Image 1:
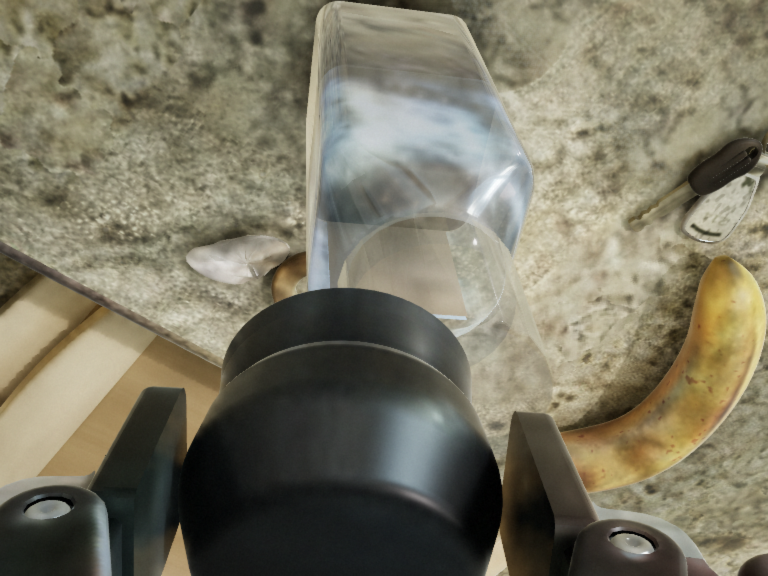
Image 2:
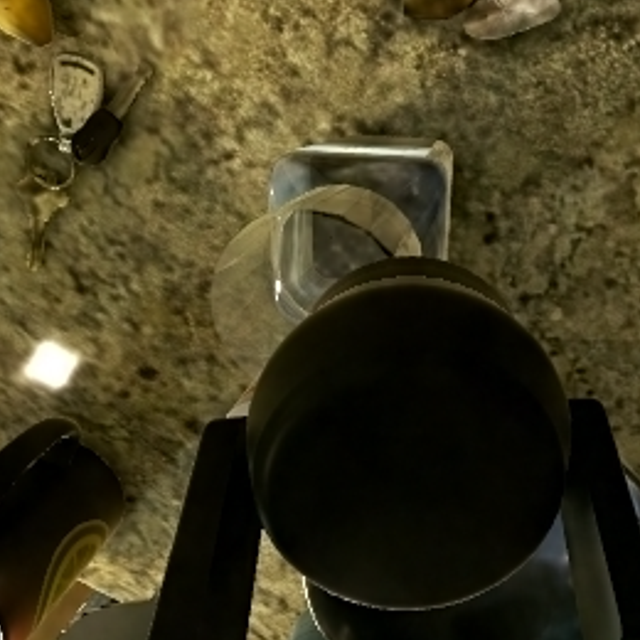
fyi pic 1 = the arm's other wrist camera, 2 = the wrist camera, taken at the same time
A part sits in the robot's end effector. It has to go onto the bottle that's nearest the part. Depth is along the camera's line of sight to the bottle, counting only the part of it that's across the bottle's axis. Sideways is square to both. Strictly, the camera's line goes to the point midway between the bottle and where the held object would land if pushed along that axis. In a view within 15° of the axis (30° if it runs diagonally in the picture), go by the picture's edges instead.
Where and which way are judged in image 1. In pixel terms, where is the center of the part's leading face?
x=346, y=387
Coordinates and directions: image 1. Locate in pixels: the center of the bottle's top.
x=449, y=403
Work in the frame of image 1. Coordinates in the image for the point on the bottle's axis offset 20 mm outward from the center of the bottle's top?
x=465, y=480
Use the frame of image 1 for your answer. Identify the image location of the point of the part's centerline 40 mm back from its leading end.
x=338, y=569
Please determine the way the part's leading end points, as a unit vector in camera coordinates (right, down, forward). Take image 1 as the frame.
[0.00, -0.59, 0.81]
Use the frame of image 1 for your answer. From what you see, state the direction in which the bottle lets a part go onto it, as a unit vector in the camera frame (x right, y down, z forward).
[-0.08, -0.60, 0.80]
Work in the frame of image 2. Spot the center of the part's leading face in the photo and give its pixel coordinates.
x=411, y=365
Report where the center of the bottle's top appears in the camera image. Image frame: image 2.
x=309, y=311
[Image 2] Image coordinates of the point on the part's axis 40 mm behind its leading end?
x=410, y=486
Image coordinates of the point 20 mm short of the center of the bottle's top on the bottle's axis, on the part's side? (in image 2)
x=282, y=348
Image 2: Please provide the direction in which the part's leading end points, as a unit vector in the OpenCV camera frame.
[-0.05, -0.32, 0.95]
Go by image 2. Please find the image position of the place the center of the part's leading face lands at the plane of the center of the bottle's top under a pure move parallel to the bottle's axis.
x=414, y=354
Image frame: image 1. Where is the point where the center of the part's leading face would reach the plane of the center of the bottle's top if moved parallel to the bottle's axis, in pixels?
x=345, y=366
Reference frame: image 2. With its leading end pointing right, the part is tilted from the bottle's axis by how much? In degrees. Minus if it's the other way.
-4.1
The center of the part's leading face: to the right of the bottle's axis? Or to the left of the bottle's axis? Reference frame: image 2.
right
